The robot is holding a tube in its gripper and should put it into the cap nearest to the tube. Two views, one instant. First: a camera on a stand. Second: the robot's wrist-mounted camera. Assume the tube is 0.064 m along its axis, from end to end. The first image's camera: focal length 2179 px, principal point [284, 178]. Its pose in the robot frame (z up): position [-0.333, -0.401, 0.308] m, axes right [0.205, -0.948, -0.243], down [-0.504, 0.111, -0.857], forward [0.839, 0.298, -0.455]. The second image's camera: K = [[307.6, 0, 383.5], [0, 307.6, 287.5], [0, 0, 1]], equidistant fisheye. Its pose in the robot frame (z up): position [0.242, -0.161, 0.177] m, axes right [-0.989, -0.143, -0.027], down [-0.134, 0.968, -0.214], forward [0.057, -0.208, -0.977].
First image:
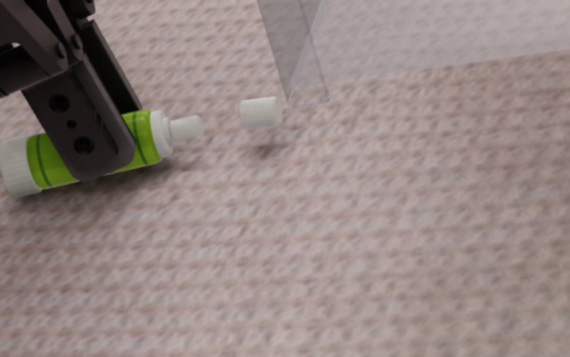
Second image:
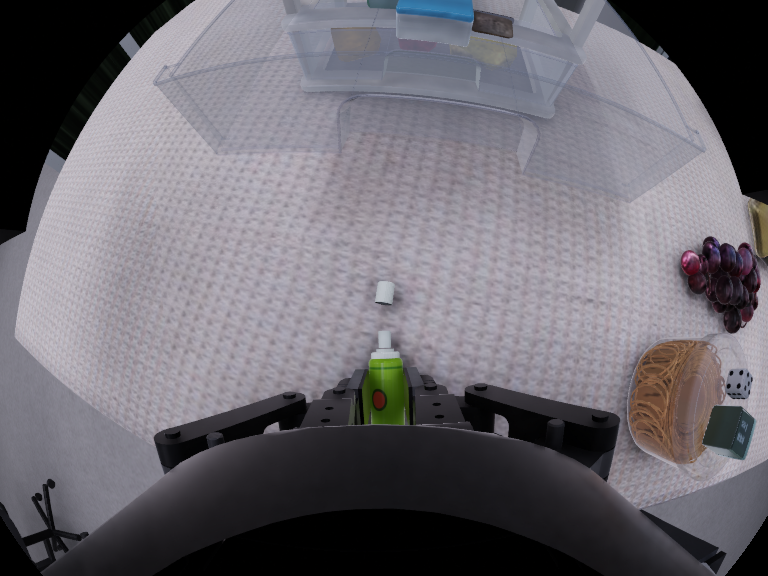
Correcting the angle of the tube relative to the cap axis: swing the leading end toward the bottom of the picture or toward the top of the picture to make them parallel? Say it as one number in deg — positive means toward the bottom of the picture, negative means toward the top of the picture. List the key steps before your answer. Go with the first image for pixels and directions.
Leading end at [200, 124]
50 mm back along its center line: [49, 159]
If it were straight, that would be at [54, 143]
The difference has a component of 15.8 px toward the bottom of the picture
At about 3.12 px/mm, that's 15.8 / 3.12 = 5.1 mm
Its tail end leans asin(5.1 / 50) = 6° that way, so its leading end points toward the top of the picture
So: 6
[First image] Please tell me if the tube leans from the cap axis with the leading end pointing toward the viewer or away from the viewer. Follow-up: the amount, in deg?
away, 9 degrees
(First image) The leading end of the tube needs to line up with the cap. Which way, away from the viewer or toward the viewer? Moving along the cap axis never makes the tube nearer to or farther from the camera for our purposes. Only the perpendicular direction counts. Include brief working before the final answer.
The first image: leading end at [200, 124], cap at [244, 115]
The second image: leading end at [384, 331], cap at [383, 303]
Let g be the gap along the axis, d the offset away from the first image's camera, and s the offset downward in the first image
s ≈ 1.3 mm
In the first image it looks 14.4 mm out along the axis: 0.95 g - 0.31 d = 14.4
In the second image it looks 2.6 mm across the axis (right is positive): -0.87 d + 0.49 s = 2.6
Solving: g = 14.4 mm, d = -2.3 mm
So: away
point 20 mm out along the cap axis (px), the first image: [185, 122]
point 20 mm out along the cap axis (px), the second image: [378, 340]
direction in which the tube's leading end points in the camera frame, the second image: [-0.04, -0.98, 0.19]
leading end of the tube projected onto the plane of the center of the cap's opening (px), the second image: [388, 304]
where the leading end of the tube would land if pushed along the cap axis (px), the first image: [243, 119]
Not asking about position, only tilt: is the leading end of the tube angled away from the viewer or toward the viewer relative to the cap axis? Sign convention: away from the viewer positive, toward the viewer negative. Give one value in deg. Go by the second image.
-1
